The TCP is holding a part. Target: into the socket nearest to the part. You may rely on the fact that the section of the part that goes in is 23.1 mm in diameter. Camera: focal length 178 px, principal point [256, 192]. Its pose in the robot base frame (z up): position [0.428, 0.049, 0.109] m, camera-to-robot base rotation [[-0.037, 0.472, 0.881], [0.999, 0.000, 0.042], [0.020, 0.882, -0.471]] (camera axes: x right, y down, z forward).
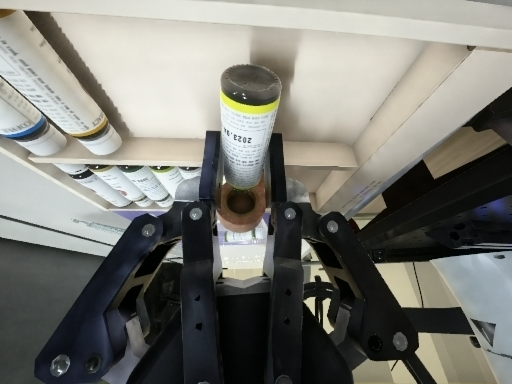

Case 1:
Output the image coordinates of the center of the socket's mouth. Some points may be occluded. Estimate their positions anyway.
[241, 200]

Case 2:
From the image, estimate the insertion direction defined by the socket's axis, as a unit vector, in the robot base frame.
[1.00, -0.07, 0.00]

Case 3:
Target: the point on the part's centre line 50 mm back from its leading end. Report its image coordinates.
[247, 122]

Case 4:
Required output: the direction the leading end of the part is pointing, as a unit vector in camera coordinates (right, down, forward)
[-0.12, 0.52, 0.84]

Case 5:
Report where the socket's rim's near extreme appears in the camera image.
[240, 214]

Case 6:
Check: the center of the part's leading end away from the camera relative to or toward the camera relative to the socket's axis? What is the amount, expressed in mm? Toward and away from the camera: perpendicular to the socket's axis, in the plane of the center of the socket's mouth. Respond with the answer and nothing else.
Toward, 3.8 mm

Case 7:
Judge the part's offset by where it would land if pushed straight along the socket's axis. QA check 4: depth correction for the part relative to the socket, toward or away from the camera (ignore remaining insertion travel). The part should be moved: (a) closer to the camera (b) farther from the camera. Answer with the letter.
b

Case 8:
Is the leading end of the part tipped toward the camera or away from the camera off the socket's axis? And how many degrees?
Toward, 4°

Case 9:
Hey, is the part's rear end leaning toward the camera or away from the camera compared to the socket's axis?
Away

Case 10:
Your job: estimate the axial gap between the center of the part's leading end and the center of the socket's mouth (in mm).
34.0 mm

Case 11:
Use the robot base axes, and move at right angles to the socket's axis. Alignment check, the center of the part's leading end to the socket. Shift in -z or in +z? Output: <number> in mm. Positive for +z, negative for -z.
-3.7

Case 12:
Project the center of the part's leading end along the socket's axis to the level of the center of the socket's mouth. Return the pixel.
[240, 203]

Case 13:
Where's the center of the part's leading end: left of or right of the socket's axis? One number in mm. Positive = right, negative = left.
-0.5
